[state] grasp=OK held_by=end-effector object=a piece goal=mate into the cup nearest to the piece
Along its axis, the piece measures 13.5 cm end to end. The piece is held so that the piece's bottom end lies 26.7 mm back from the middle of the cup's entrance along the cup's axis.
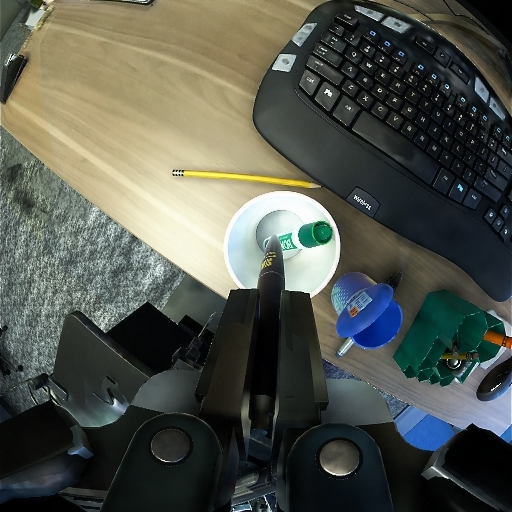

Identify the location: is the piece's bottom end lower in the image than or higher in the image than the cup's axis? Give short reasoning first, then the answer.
Leading end at (274, 238), cup at (282, 250)
Gap along the axis ≈ 26.7 mm
Pushed straight in, it lands at (275, 234)
Its miss has a component of 16.0 px toward the top of the picture
Scale that way ≈ 1.33 px/mm
Offset = 16.0 / 1.33 = 12.0 mm
Final answer: Higher
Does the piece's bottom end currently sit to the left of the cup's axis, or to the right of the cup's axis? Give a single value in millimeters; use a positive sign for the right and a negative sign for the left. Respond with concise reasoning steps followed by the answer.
Leading end at (274, 238), cup at (282, 250)
Gap along the axis ≈ 26.7 mm
Pushed straight in, it lands at (275, 234)
Its miss has a component of 7.5 px to the left
Scale that way ≈ 1.34 px/mm
Offset = 7.5 / 1.34 = 5.6 mm
Final answer: -5.6
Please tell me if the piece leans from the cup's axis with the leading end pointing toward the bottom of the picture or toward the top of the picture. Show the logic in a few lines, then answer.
Leading end at (274, 238)
50 mm back along its center line: (272, 265)
If it were straight, that would be at (272, 251)
The difference has a component of 14.2 px toward the bottom of the picture
At about 2.16 px/mm, that's 14.2 / 2.16 = 6.6 mm
Its back end leans asin(6.6 / 50) = 8° that way, so its leading end points toward the top of the picture
Final answer: Up
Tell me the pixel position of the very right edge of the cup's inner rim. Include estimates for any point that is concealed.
(336, 251)
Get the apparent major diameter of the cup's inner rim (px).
109 px
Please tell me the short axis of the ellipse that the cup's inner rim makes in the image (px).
105 px
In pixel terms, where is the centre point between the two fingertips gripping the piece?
(268, 319)
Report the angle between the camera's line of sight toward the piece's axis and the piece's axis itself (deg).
14°
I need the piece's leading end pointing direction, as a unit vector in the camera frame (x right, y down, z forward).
[0.08, -0.31, 0.95]
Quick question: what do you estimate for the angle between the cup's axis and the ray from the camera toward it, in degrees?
9°
